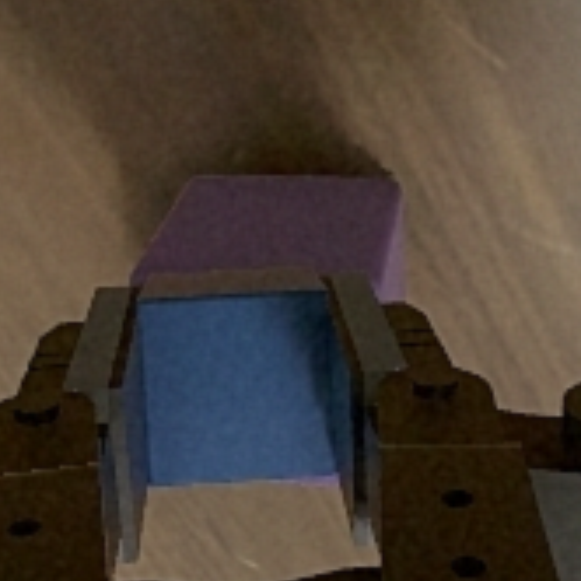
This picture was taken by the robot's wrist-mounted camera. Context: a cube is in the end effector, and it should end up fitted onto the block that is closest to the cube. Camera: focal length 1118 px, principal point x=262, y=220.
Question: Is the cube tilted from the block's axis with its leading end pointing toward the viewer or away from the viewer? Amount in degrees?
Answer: away, 24.6°
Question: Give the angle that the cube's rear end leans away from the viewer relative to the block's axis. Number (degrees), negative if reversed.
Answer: -24.6
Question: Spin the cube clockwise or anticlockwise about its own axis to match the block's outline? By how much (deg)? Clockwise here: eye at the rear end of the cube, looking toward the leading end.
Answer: clockwise, 0.6°
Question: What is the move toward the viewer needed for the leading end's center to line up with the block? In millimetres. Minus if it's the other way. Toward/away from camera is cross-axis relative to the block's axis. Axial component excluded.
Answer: -12.3
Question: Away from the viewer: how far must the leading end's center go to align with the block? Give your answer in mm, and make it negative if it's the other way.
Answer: +12.3
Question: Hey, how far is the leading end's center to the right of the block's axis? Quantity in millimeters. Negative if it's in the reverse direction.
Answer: -5.4
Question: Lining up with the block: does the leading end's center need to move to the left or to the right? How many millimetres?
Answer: right, 5.4 mm
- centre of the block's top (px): x=257, y=387
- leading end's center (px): x=235, y=350
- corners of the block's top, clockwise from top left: x=126, y=275, x=376, y=284, x=383, y=493, x=154, y=476
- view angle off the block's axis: 36.7°
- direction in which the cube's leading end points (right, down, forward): [-0.04, -0.09, 1.00]
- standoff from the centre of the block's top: 9.8 mm
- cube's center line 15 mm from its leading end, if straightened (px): x=211, y=408
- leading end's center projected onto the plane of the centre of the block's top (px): x=248, y=317
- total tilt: 25.2°
